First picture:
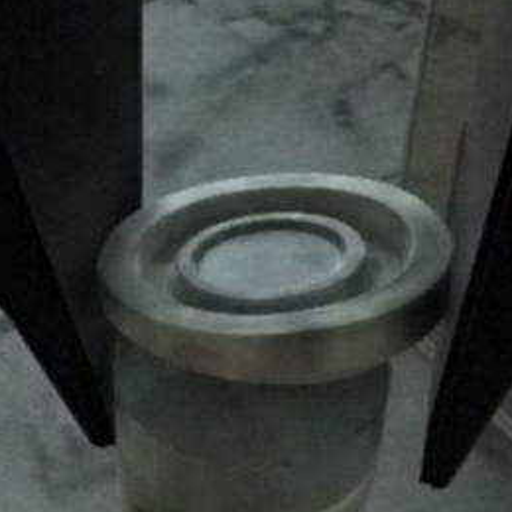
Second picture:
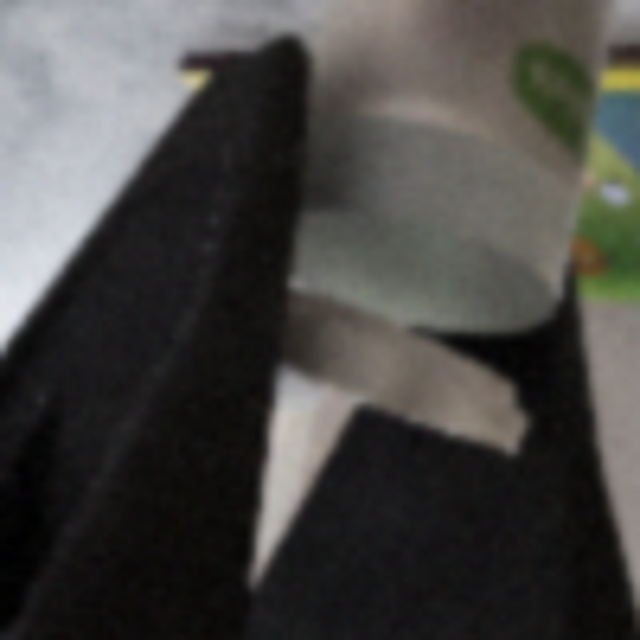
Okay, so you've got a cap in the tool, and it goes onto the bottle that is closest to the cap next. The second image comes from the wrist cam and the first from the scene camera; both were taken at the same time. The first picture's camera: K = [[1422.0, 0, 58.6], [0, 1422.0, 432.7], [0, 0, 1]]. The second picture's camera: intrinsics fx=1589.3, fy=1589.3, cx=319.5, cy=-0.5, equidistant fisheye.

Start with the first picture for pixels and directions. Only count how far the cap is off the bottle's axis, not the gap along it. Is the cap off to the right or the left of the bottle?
It's off to the right.

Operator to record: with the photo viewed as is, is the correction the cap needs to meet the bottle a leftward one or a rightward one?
Leftward

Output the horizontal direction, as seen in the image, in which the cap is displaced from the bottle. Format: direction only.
right

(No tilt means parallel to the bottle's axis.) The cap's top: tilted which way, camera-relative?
Away from the camera.

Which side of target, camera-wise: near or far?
Far.

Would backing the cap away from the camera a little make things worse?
Yes

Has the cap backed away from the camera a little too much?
Yes
